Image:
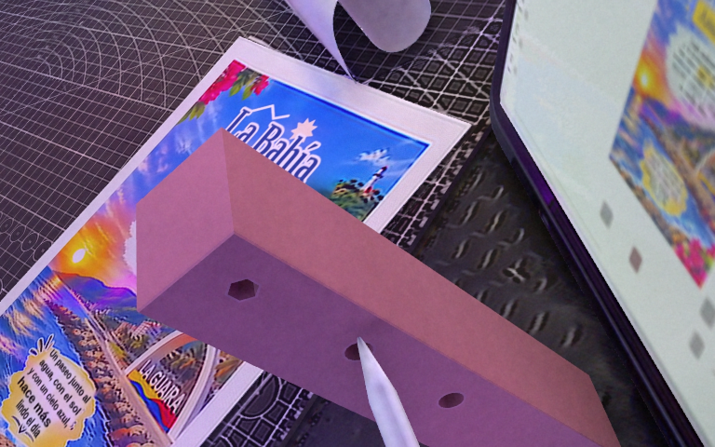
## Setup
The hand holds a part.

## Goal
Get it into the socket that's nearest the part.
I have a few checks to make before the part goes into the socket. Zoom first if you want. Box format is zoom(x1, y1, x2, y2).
zoom(280, 267, 460, 447)
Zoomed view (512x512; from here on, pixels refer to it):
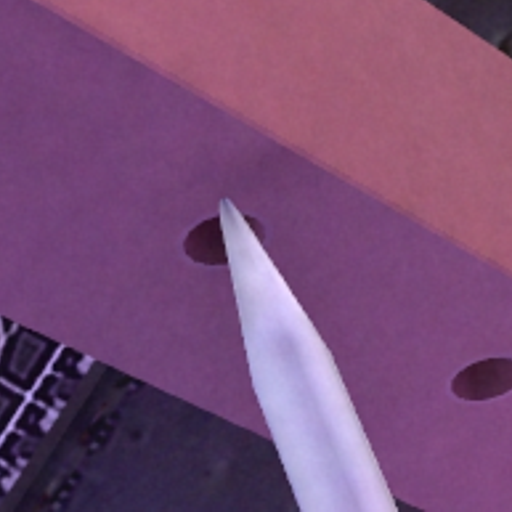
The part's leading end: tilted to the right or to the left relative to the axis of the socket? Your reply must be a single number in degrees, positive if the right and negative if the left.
-6
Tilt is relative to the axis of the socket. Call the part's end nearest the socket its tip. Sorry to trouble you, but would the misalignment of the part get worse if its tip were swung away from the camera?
Yes
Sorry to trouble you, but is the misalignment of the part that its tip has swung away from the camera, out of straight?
Yes
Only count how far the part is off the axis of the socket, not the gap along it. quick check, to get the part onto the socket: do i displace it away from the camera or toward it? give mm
away from the camera, 9.5 mm
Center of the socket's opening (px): (224, 239)
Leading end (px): (224, 202)
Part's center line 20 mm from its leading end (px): (296, 378)
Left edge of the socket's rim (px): (183, 249)
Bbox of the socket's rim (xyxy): [183, 213, 265, 265]
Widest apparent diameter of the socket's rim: 83 px
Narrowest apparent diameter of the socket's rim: 48 px
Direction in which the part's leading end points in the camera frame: [-0.27, -0.56, 0.79]
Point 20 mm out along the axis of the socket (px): (270, 441)
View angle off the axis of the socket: 54°
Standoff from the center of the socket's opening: 3.1 mm
